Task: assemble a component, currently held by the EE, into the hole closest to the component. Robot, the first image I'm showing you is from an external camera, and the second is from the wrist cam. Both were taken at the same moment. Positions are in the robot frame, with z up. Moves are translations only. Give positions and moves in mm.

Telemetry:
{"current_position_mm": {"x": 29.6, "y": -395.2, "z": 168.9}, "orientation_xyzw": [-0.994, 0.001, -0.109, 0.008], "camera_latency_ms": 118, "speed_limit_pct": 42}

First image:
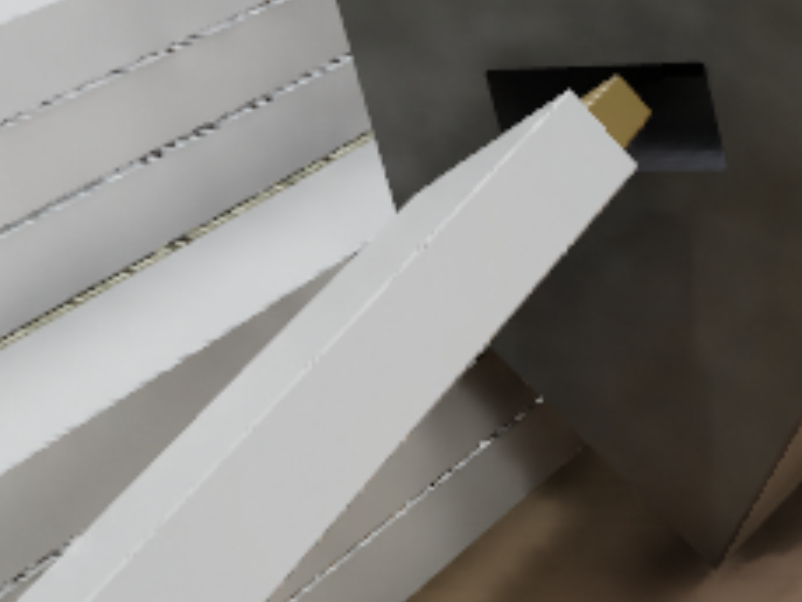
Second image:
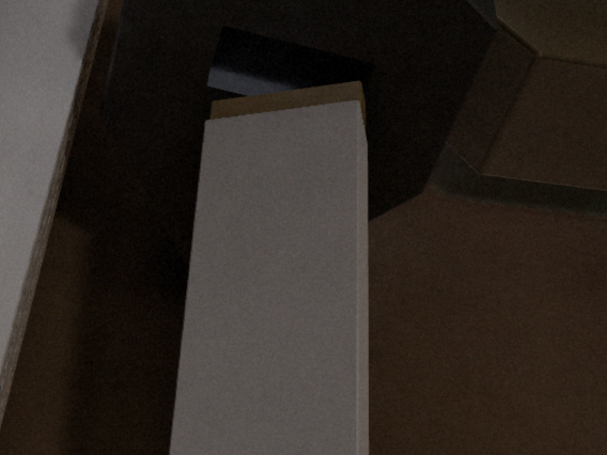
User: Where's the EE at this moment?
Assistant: {"x": 29.6, "y": -395.2, "z": 168.9}
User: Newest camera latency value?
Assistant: 118 ms
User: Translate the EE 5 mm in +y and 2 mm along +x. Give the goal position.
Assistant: {"x": 31.6, "y": -390.2, "z": 168.9}
